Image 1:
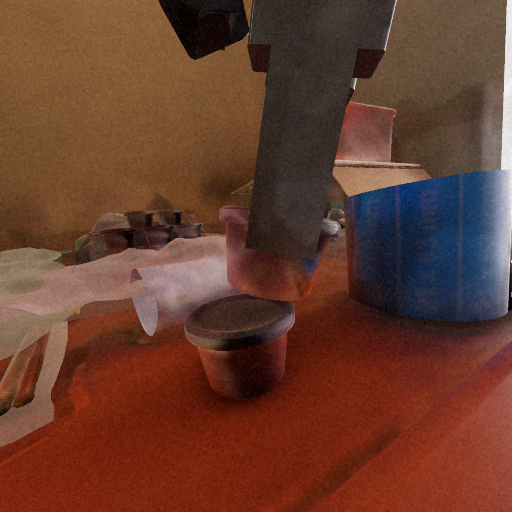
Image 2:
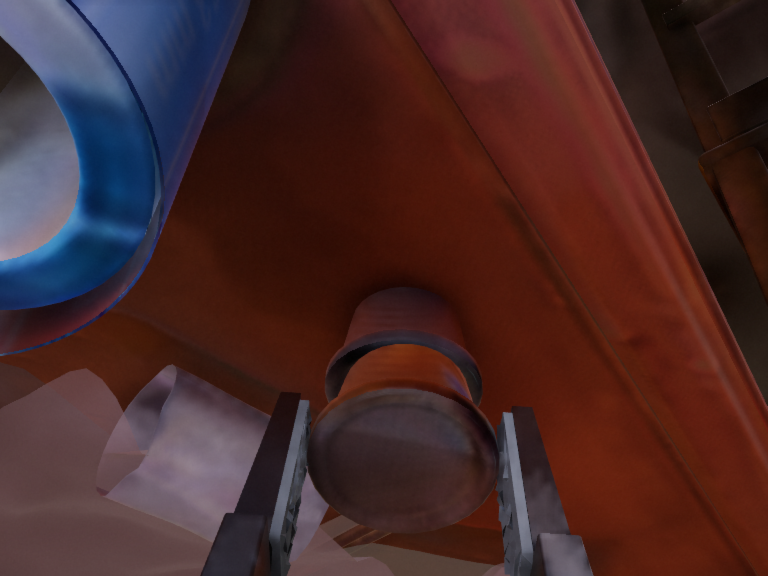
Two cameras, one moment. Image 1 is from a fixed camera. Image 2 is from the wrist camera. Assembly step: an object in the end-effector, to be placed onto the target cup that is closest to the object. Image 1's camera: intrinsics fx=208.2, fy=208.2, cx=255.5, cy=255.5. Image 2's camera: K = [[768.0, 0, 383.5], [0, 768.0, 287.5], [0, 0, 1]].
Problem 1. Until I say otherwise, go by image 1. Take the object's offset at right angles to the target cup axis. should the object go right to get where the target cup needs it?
no

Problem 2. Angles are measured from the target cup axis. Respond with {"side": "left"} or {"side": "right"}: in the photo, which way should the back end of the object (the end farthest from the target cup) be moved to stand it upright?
{"side": "left"}

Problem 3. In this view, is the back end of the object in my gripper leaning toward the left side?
No

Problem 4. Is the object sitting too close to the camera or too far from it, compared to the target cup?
Too close

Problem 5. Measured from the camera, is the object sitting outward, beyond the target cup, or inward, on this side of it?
Inward

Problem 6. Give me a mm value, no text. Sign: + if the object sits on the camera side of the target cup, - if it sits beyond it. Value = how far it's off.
2

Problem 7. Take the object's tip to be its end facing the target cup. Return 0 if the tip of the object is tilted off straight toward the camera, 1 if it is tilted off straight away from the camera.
1
